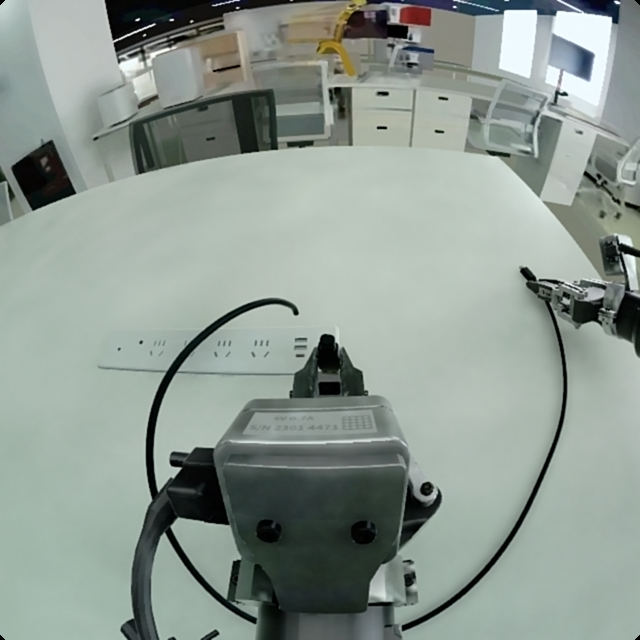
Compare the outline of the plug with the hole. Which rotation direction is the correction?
Counterclockwise
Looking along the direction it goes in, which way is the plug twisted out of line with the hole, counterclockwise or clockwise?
It's twisted 7° clockwise out of line.
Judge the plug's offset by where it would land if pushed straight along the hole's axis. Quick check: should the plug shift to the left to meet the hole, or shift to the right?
It should shift to the left.
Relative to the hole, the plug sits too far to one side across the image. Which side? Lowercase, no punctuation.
right
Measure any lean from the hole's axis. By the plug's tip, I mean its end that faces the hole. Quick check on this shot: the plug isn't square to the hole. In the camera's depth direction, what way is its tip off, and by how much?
Away from the camera, 9°
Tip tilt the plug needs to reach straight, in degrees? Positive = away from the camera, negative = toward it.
-9°
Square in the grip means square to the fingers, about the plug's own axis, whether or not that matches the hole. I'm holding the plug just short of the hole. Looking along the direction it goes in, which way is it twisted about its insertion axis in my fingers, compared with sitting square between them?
Clockwise
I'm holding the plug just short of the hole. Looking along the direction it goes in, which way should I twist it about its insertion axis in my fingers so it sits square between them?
Counterclockwise
